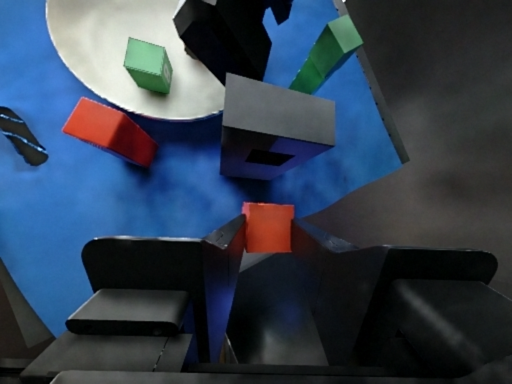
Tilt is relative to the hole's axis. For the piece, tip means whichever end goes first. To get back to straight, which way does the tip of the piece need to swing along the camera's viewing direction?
Away from the camera
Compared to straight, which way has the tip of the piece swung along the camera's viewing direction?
Toward the camera
